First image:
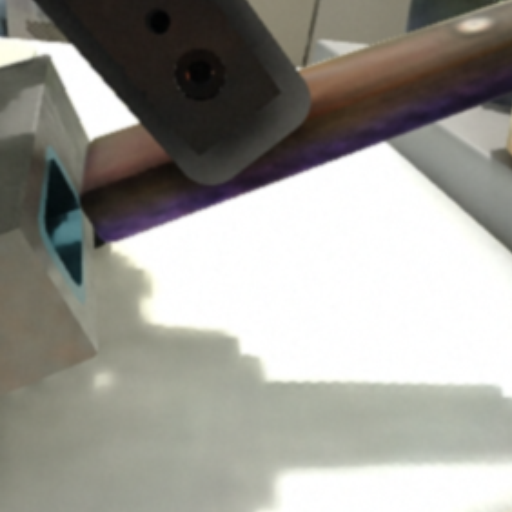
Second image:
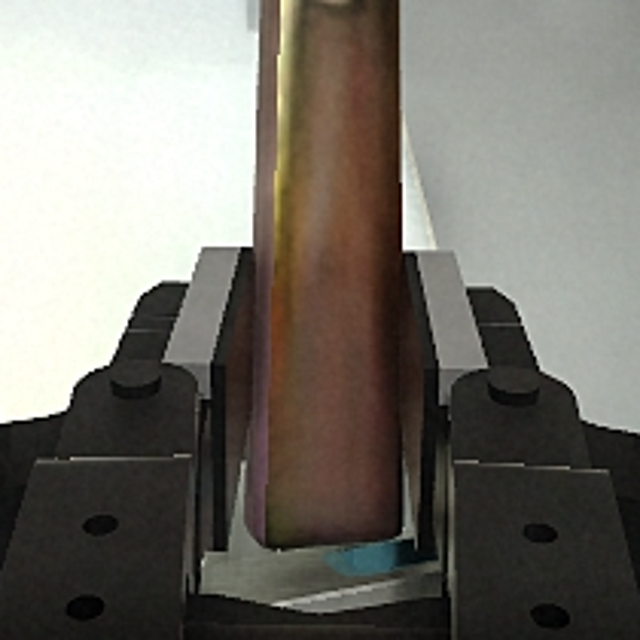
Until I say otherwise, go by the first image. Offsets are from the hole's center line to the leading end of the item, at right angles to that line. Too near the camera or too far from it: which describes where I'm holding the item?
Too far from it.

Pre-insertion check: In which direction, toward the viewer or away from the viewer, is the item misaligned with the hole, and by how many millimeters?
Away from the viewer, 13 mm

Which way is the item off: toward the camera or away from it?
Away from the camera, 13 mm.

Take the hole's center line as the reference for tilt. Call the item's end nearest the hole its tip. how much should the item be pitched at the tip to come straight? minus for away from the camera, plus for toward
+6.5°

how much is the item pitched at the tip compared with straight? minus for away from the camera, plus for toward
-6.5°

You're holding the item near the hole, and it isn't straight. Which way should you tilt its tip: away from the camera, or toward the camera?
toward

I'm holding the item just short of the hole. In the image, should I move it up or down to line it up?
down

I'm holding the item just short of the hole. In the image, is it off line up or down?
up

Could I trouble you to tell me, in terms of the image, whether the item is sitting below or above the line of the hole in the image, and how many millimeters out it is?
Above, 3 mm
